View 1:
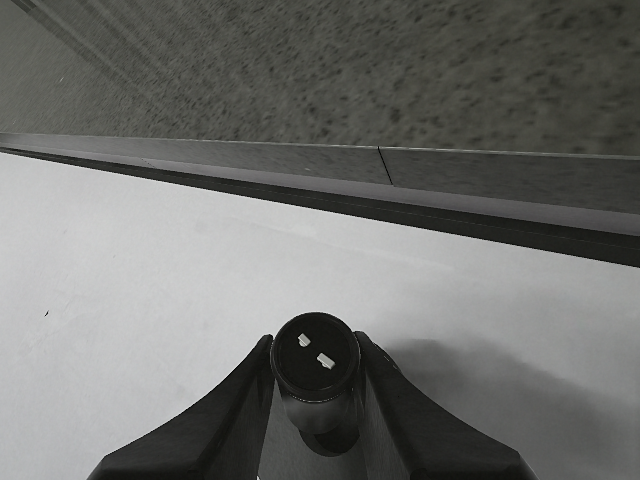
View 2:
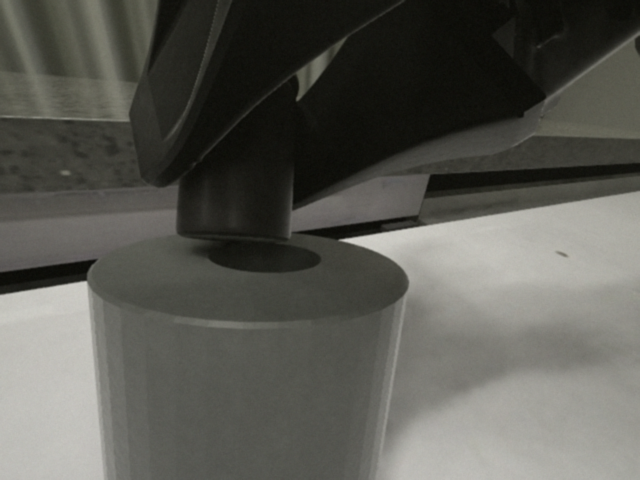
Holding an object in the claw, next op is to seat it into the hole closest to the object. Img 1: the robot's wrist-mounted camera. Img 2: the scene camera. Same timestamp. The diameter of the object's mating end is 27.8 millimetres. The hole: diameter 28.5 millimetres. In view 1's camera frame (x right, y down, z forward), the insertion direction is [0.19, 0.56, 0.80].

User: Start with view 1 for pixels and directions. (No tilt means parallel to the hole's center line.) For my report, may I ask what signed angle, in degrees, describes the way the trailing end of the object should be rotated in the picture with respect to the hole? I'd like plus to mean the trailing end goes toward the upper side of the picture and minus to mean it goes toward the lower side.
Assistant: -11°
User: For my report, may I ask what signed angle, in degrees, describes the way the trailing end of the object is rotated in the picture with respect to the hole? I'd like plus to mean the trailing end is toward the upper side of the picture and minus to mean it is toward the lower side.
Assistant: +11°
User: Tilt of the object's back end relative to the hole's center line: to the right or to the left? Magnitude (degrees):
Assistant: Right, 11 degrees
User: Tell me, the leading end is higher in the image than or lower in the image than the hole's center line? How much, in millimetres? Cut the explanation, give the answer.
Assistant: Higher, 6 mm
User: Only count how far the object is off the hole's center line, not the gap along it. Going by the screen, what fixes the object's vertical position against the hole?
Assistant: Bring it lower
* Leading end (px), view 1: (316,396)
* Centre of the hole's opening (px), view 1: (329,414)
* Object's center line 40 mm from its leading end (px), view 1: (315,355)
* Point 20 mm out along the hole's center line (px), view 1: (320,410)
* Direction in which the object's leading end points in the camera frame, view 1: [0.00, 0.72, 0.69]
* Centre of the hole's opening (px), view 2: (266,254)
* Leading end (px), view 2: (236,239)
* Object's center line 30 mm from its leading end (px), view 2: (242,126)
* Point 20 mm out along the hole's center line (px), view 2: (270,176)
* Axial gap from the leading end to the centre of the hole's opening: 3 mm
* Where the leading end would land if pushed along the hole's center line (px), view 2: (235,252)
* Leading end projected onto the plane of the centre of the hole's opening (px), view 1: (317,397)
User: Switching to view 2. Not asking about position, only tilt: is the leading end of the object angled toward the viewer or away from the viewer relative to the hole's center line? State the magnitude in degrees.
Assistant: Toward, 16 degrees
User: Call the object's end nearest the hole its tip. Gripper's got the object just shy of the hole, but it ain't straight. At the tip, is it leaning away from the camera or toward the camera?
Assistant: Toward
